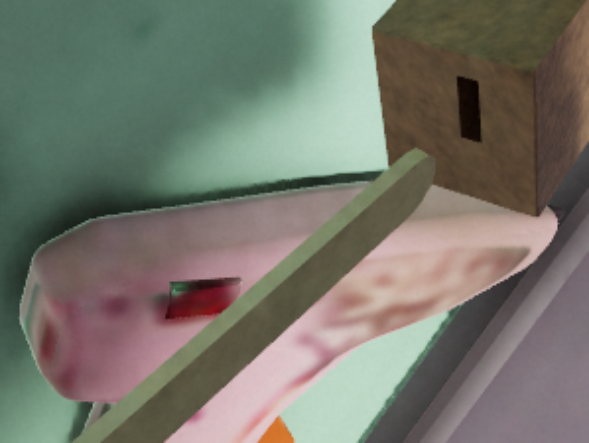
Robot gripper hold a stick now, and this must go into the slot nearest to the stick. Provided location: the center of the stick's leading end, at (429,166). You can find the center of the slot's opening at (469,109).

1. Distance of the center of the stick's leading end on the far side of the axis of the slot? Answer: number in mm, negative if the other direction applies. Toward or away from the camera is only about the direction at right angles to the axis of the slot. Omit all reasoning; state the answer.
-2
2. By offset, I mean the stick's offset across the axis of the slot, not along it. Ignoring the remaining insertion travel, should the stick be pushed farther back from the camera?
Yes.
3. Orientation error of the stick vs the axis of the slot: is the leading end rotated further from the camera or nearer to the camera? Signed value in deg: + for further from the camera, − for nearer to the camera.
1
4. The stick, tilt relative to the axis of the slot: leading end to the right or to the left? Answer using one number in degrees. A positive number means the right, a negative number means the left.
8
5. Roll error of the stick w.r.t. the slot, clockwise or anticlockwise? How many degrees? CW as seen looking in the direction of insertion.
clockwise, 10°
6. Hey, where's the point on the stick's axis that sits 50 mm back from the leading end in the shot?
(143,421)
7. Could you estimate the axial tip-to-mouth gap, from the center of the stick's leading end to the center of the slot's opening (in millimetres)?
14 mm
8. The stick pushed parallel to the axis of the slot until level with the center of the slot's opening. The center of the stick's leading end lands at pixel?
(478,101)
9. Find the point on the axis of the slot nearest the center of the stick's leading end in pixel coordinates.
(420,173)
